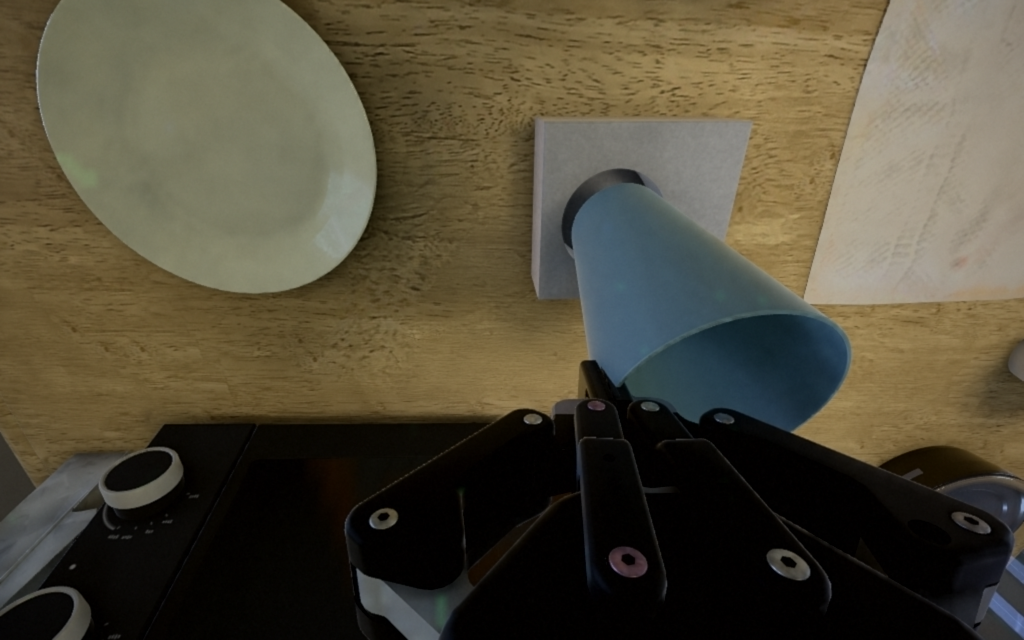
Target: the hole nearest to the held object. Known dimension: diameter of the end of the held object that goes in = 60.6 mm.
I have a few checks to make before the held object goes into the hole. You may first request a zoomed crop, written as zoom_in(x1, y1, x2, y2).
zoom_in(470, 80, 850, 460)
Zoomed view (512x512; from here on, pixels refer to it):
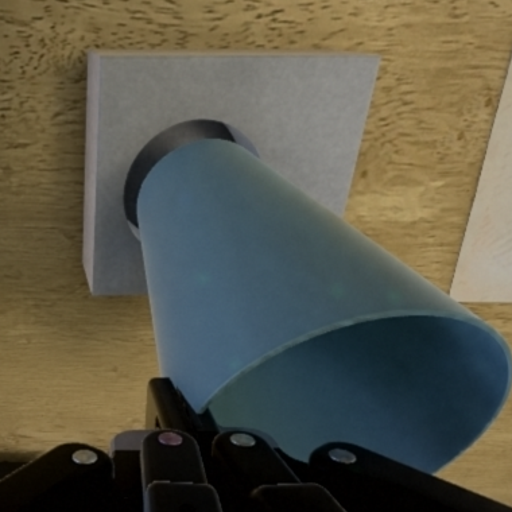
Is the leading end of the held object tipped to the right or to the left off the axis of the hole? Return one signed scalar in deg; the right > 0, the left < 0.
-3
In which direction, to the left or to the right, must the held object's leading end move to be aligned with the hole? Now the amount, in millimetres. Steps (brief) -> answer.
Leading end at [197, 196], hole at [193, 193]
Gap along the axis ≈ 6.0 mm
Pushed straight in, it lands at [193, 192]
Its miss has a component of 0.0 px to the right
Scale that way ≈ 2.28 px/mm
Offset = 0.0 / 2.28 = 0.0 mm
Answer: 0.0 mm
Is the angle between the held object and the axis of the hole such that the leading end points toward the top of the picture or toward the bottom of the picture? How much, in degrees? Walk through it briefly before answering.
Leading end at [197, 196]
50 mm back along its center line: [238, 266]
If it were straight, that would be at [237, 236]
The difference has a component of 31.6 px toward the bottom of the picture
At about 2.69 px/mm, that's 31.6 / 2.69 = 11.7 mm
Its tail end leans asin(11.7 / 50) = 14° that way, so its leading end points toward the top of the picture
Answer: 14 degrees up
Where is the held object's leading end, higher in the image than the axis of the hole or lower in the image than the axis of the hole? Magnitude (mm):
0.2 mm higher
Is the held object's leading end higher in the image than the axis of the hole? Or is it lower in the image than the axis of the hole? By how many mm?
0.2 mm higher
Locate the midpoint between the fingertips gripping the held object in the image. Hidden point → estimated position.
[167, 406]
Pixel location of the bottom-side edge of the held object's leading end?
[186, 248]
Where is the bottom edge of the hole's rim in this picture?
[186, 259]
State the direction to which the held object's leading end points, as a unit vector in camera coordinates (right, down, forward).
[-0.12, -0.66, 0.74]
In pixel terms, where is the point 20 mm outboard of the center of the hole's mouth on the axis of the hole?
[207, 206]
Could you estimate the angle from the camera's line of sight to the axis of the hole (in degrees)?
23
